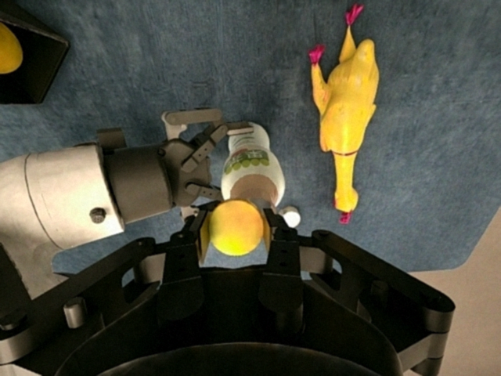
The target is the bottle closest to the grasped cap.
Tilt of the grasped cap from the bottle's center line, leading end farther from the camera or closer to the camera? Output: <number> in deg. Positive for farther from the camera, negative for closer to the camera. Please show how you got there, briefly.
If it were straight, the grasped cap would be seen about 37° from end-on
It's seen about 11° from end-on
Its tail end leans 37 - 11 = 26° closer to the camera, so its leading end points farther from the camera
So: 26
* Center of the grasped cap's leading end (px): [236, 223]
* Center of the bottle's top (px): [255, 214]
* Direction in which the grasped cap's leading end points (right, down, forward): [-0.05, -0.03, 1.00]
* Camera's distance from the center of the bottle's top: 17.1 cm
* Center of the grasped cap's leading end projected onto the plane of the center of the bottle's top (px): [236, 215]
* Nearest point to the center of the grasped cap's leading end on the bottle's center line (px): [256, 221]
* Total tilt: 26°
